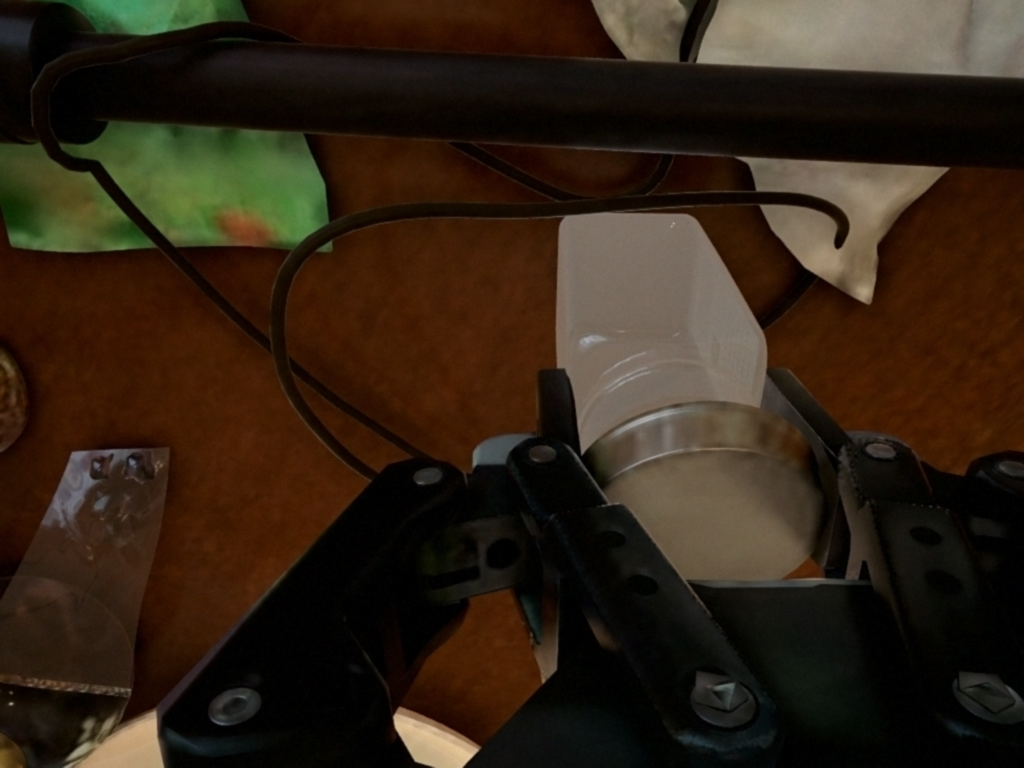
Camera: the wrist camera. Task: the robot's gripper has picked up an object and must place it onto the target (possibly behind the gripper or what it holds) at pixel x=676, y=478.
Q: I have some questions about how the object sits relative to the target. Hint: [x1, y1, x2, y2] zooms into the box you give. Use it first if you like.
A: [480, 220, 860, 600]
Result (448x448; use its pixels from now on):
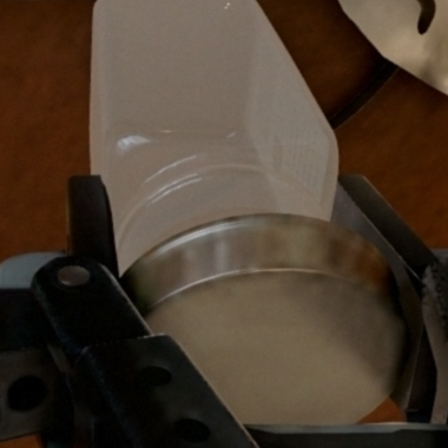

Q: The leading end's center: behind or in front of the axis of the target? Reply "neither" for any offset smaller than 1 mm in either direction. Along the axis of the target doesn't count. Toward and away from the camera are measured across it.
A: In front

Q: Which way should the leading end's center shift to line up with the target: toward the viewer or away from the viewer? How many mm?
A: Away, 1.7 mm

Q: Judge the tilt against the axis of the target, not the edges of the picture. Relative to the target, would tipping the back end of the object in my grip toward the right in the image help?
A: Yes

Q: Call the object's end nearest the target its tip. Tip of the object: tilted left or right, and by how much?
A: Right by 4°

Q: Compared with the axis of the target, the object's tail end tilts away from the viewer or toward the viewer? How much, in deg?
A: Away, 11 deg

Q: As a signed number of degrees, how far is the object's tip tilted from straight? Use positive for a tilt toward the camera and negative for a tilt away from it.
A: +11°

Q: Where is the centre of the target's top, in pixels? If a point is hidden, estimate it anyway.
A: x=231, y=304

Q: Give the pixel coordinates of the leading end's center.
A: x=246, y=317

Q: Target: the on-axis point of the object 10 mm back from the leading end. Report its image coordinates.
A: x=257, y=368

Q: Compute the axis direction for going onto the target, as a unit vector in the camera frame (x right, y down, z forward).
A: [0.01, -0.49, 0.87]

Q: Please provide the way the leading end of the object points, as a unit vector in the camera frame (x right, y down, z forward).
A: [0.01, -0.66, 0.75]

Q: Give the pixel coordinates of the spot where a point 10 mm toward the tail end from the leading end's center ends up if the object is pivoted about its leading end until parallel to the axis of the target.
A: x=259, y=358

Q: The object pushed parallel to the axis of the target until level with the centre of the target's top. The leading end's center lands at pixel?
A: x=239, y=293
